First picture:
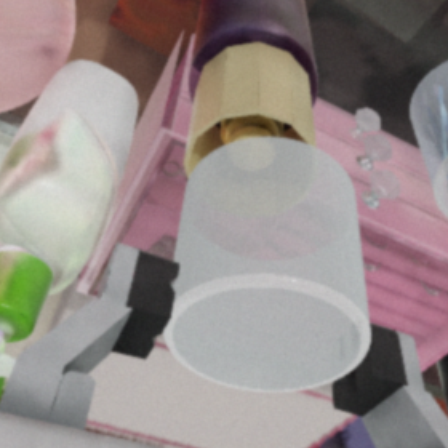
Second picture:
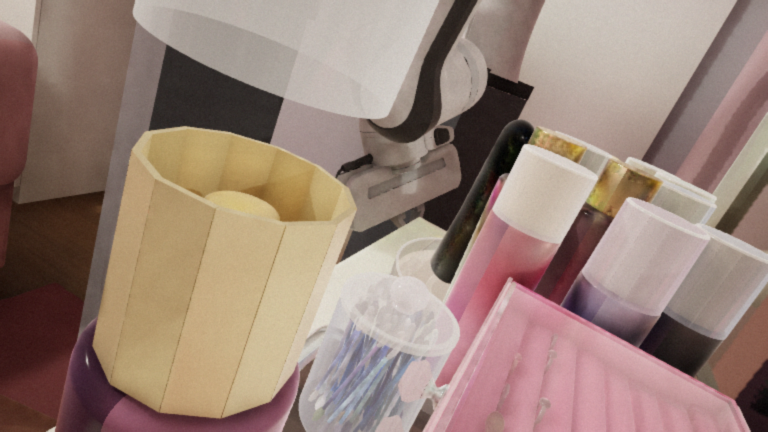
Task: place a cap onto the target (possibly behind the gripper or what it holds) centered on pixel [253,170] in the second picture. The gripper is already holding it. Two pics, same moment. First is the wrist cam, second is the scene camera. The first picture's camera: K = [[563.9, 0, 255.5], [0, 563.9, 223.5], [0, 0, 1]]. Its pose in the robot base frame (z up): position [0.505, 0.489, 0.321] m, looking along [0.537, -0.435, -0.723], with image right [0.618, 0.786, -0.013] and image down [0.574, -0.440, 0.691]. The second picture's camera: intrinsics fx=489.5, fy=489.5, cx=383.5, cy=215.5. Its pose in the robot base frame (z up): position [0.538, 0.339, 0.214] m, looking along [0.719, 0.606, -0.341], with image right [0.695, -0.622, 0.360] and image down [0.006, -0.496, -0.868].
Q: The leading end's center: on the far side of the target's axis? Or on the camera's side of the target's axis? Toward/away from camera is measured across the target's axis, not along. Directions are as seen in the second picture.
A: far side
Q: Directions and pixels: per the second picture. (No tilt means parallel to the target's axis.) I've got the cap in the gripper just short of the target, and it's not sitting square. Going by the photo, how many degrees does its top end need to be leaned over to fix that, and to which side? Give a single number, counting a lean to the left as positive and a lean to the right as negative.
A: 3°
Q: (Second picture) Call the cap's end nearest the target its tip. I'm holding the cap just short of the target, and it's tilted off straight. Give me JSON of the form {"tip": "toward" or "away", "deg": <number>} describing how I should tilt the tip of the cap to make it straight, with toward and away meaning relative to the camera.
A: {"tip": "toward", "deg": 2}
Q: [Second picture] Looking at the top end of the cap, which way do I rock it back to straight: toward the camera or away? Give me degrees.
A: Away from the camera, 2°
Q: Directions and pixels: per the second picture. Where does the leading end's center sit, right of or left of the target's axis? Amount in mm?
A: left, 2.4 mm
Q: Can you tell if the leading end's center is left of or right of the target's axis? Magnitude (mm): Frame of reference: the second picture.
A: left, 2.4 mm
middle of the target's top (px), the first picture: [251, 168]
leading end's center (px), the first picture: [269, 204]
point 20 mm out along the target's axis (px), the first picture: [250, 211]
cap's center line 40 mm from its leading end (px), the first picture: [264, 322]
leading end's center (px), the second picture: [272, 62]
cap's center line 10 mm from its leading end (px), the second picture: [289, 10]
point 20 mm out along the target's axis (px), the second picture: [283, 72]
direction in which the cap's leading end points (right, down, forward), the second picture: [-0.41, 0.84, 0.36]
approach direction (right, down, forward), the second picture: [-0.36, 0.87, 0.34]
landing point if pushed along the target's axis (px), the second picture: [244, 158]
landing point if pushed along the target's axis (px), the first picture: [269, 161]
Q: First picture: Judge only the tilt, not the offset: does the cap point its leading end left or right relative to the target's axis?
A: right
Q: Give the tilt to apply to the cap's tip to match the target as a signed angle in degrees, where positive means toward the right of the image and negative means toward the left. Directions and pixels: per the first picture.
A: -2°
